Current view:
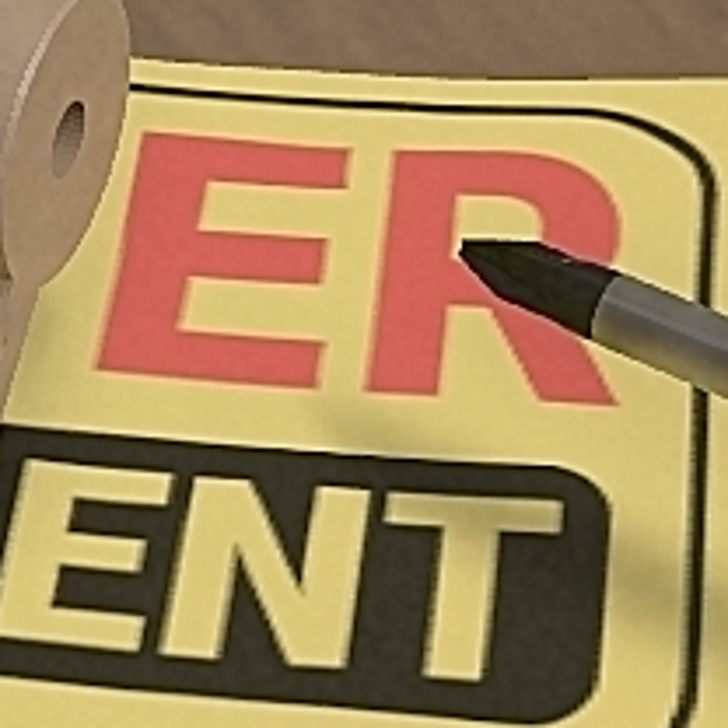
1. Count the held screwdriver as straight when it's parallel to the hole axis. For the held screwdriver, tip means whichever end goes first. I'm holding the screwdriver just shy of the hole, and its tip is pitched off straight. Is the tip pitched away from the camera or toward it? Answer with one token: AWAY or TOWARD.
AWAY
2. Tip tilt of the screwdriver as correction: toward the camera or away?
As correction, the tip should be tilted 11° toward the camera.
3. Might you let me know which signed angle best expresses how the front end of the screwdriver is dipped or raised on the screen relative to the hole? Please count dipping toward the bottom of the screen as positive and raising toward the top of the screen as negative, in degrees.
-7°
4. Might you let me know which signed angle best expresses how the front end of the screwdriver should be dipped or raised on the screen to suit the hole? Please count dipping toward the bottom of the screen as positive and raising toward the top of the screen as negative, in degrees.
+7°
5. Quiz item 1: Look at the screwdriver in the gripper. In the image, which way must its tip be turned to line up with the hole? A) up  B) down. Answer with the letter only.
B
